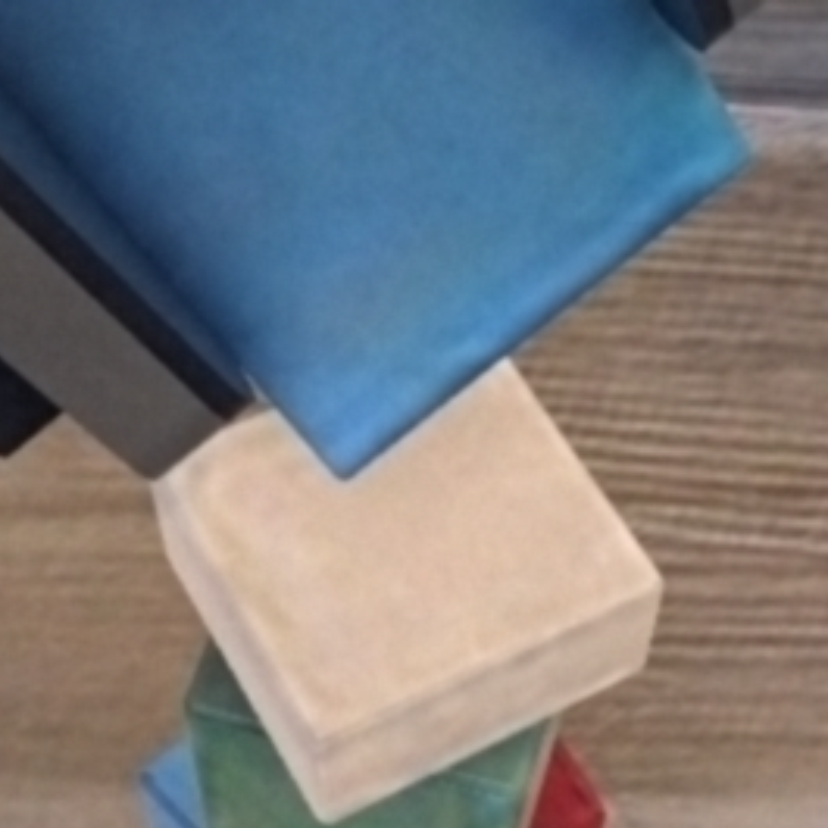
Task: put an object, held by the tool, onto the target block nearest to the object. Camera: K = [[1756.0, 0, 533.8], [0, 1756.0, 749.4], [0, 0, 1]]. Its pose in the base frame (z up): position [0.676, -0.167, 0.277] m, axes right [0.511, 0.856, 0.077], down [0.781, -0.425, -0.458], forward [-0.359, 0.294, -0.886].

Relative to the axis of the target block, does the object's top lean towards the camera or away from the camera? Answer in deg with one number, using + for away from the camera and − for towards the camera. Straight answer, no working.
-18
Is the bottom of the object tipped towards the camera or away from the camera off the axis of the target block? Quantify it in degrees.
18° away
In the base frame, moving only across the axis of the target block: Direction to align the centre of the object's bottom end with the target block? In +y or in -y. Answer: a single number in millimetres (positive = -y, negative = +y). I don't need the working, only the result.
0.1
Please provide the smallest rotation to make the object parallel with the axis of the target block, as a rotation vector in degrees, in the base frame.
[-26, -5, 0]
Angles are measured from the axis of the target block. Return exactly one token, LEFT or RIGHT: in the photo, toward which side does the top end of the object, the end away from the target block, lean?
LEFT
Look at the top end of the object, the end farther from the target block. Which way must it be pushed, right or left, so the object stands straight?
Right
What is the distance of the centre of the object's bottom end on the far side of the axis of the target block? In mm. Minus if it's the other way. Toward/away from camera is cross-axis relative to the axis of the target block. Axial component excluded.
0.3
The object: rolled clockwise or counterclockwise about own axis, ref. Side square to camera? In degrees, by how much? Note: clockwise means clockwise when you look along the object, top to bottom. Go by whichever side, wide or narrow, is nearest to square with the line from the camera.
3° counterclockwise
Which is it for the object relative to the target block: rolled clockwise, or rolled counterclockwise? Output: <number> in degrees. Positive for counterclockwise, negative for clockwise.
2
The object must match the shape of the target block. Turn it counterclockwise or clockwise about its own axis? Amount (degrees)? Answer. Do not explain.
2° clockwise
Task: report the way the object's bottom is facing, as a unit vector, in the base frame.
[-0.08, 0.44, -0.90]
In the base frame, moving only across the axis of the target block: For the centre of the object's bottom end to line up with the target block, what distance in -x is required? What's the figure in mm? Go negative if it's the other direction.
-0.2
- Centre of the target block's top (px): [406, 515]
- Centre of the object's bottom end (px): [413, 156]
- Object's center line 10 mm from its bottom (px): [351, 65]
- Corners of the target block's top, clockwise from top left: [140, 454], [484, 314], [674, 577], [315, 748]
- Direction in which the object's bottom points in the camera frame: [0.26, 0.16, 0.95]
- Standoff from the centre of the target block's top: 36.2 mm
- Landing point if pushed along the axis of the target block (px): [406, 512]
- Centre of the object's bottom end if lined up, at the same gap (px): [413, 159]
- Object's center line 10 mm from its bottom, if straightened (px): [416, 14]
